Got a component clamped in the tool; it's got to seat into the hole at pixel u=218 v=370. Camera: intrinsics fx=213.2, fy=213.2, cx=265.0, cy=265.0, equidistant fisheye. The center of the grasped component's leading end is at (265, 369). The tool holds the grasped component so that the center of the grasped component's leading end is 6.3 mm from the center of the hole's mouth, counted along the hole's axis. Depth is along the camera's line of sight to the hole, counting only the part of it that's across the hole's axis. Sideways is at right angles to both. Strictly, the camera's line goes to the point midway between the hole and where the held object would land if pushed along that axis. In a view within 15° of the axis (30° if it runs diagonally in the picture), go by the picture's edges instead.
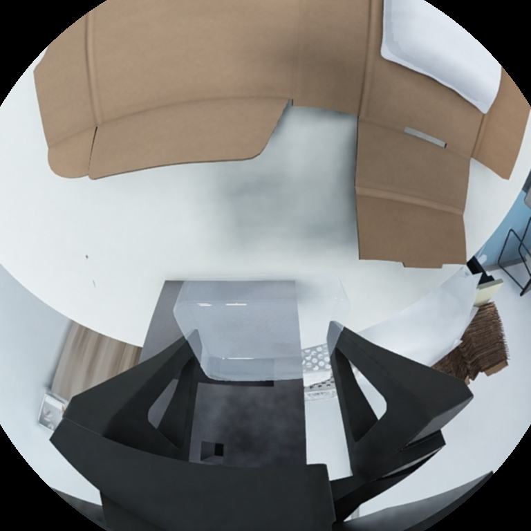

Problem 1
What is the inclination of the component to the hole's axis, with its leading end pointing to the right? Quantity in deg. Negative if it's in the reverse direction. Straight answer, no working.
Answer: -4
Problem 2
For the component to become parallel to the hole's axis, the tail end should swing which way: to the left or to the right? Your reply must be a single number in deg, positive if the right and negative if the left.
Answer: -4
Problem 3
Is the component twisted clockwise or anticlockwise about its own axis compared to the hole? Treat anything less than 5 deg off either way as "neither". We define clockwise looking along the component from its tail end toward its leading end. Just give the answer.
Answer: neither
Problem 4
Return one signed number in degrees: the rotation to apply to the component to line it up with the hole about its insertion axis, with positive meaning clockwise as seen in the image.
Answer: 2
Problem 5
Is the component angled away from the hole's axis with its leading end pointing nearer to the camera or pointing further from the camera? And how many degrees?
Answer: 9 deg nearer
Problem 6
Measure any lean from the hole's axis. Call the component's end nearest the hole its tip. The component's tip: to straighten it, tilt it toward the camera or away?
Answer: Away, by 9°.
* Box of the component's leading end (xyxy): [214, 355, 317, 380]
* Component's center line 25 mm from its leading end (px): (264, 350)
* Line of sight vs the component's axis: 26 deg
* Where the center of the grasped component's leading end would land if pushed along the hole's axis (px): (265, 371)
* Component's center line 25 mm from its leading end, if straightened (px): (264, 356)
